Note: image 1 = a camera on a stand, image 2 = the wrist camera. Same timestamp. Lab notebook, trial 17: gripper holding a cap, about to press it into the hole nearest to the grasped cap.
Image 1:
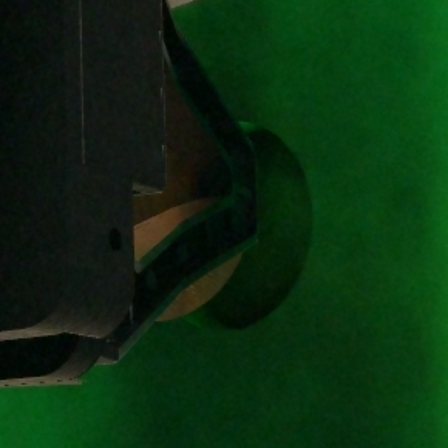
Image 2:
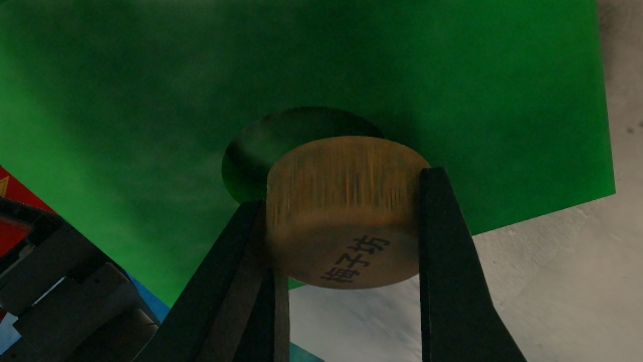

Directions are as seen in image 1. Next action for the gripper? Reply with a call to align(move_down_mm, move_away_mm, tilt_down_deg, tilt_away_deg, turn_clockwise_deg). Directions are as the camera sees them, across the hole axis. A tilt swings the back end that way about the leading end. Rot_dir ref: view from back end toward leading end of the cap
align(-1.5, -7.4, 10, 5, 0)
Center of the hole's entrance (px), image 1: x=226, y=225
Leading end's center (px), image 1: x=166, y=226
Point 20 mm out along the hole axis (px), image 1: x=143, y=212
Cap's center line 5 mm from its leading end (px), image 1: x=148, y=217
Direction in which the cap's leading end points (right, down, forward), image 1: [0.45, 0.23, 0.86]
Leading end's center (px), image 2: x=350, y=183
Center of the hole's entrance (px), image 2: x=307, y=170
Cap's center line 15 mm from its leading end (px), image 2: x=351, y=258
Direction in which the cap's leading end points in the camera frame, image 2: [0.00, -0.85, 0.52]
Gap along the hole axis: 0.0052 m
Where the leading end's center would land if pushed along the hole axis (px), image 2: x=347, y=162
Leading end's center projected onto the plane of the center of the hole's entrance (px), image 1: x=187, y=229
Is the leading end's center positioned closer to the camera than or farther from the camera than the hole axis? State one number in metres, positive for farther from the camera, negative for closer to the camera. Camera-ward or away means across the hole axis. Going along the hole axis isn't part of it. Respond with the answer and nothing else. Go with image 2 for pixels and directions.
-0.0011
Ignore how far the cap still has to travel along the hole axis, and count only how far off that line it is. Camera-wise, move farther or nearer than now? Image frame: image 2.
Farther
